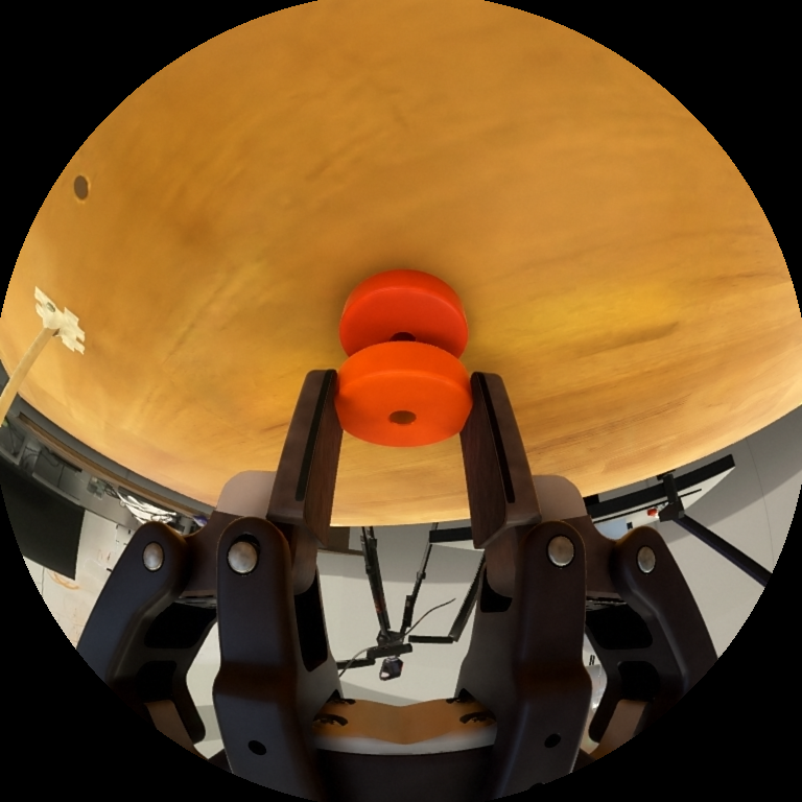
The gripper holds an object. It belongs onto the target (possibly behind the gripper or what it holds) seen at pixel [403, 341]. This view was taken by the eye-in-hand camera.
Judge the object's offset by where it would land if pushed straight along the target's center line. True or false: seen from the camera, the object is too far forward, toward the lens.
False

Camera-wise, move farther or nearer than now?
Nearer

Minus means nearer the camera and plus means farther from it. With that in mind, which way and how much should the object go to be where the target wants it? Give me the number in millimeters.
-7 mm
